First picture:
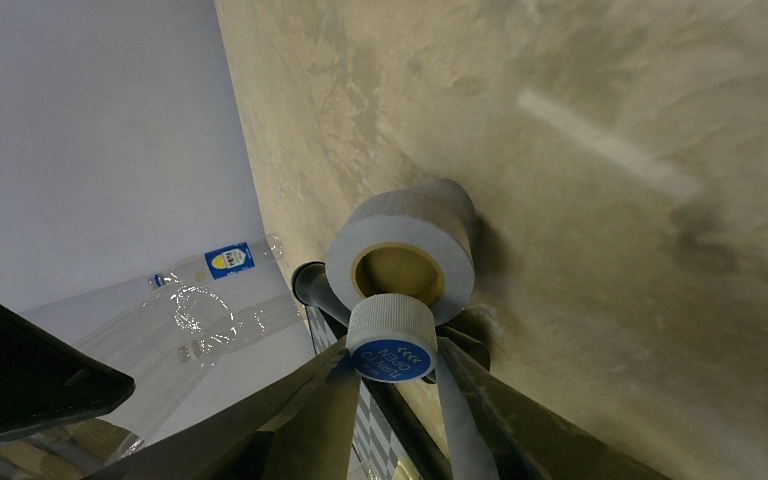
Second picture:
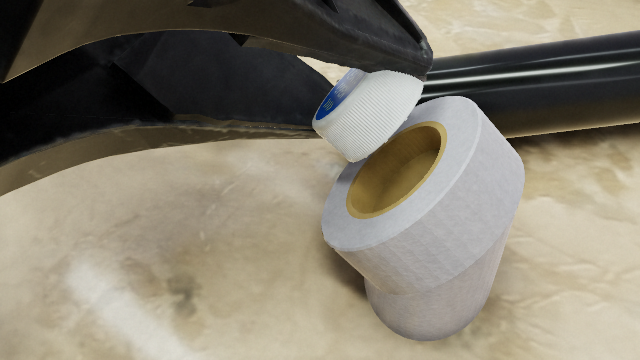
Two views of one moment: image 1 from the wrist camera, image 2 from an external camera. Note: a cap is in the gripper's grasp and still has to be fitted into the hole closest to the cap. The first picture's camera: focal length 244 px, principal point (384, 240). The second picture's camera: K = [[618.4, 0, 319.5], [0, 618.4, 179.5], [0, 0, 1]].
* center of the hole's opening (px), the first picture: (396, 282)
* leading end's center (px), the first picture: (391, 320)
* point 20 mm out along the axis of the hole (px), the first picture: (386, 326)
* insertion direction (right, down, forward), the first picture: [0.18, -0.53, 0.83]
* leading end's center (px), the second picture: (385, 121)
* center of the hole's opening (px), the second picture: (394, 168)
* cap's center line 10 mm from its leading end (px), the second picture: (359, 98)
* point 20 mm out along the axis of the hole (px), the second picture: (346, 119)
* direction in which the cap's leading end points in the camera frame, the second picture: [0.74, 0.62, 0.25]
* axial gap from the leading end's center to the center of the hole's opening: 8.2 mm
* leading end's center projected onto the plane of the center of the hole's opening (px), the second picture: (403, 140)
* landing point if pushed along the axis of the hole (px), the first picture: (395, 304)
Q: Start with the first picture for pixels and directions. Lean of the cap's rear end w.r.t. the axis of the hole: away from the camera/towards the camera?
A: away
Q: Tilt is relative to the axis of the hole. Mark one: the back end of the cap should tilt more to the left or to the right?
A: left
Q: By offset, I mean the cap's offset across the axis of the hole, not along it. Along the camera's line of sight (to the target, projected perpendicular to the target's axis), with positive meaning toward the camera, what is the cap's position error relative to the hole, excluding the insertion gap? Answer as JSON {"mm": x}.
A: {"mm": -11.6}
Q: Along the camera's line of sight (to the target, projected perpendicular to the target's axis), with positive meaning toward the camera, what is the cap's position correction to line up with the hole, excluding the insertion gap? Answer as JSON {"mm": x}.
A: {"mm": 11.6}
